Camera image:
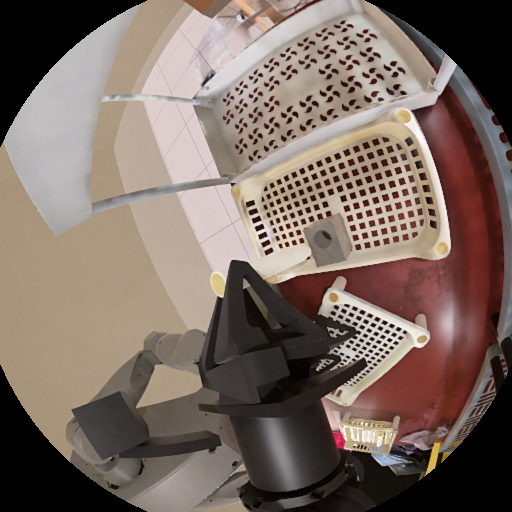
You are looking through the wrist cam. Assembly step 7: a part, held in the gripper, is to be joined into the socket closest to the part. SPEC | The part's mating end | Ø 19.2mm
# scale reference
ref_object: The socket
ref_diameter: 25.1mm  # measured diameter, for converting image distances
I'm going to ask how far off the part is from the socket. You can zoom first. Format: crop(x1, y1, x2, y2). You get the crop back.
crop(250, 200, 350, 300)
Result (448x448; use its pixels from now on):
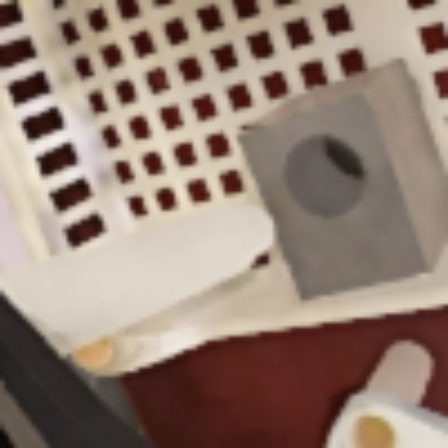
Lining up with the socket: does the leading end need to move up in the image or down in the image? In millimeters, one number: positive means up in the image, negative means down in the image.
+15
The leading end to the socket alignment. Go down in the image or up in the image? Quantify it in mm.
Up, 15 mm
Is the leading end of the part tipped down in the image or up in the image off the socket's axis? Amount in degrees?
Down, 10 degrees
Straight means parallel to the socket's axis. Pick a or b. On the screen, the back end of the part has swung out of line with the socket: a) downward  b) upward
b
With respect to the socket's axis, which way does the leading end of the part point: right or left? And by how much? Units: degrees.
Right, 5 degrees
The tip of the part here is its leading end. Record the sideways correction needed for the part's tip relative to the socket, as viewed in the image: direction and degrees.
Left, 5°
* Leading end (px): (251, 229)
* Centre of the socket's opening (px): (324, 177)
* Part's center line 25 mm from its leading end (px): (211, 245)
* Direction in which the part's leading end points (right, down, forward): [0.64, -0.19, 0.74]
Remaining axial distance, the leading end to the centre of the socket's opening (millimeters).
Can't tell exactly at this size: about 0 to 22 mm. A closer look would settle it.
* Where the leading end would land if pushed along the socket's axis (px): (271, 211)
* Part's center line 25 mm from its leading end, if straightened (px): (215, 262)
